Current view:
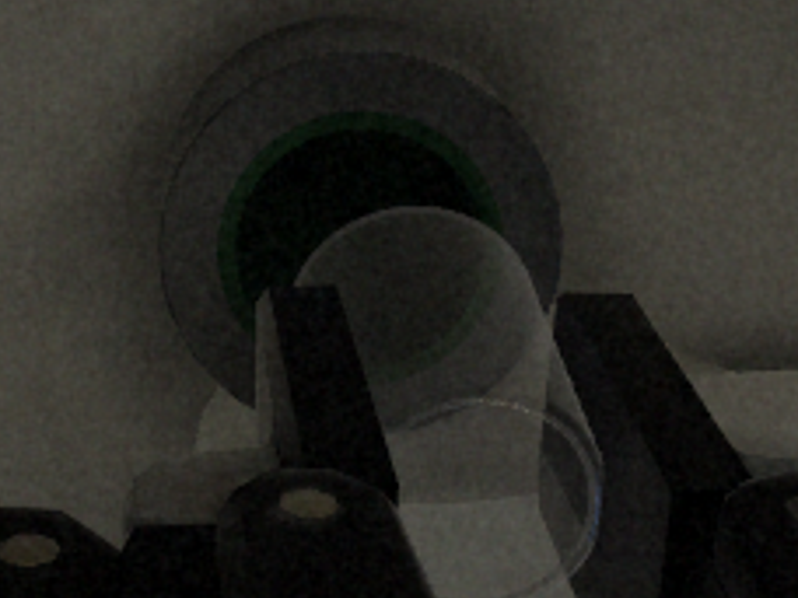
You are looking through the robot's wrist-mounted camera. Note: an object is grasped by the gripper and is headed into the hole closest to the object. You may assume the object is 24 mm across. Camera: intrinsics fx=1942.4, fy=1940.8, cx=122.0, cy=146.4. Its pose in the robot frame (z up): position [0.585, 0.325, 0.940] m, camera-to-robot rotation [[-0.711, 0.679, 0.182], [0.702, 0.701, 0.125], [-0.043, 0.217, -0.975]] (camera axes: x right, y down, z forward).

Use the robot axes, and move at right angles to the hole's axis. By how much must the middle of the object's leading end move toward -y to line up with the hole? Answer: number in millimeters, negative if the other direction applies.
5
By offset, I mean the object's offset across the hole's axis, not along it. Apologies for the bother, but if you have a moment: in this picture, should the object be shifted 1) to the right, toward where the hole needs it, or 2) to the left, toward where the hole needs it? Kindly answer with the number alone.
2
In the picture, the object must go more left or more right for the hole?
More left
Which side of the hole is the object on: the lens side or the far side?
the far side
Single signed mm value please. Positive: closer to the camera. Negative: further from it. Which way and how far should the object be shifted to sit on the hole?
4
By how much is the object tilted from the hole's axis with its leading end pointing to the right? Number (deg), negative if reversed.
-1
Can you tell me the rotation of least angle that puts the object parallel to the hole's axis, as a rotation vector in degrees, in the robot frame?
[8, -3, 0]
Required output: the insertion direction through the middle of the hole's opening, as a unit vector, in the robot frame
[0.00, 0.00, -1.00]
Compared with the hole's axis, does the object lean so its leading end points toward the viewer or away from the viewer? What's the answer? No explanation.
Toward
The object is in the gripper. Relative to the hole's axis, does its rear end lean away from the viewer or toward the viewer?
Away
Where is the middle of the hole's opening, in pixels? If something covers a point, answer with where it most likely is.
[359, 250]
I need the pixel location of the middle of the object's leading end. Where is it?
[410, 323]
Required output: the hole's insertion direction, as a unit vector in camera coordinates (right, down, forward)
[0.04, -0.22, 0.98]
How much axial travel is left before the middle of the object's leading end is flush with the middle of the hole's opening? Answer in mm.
14 mm
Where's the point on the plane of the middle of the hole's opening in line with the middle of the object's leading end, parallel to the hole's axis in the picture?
[395, 280]
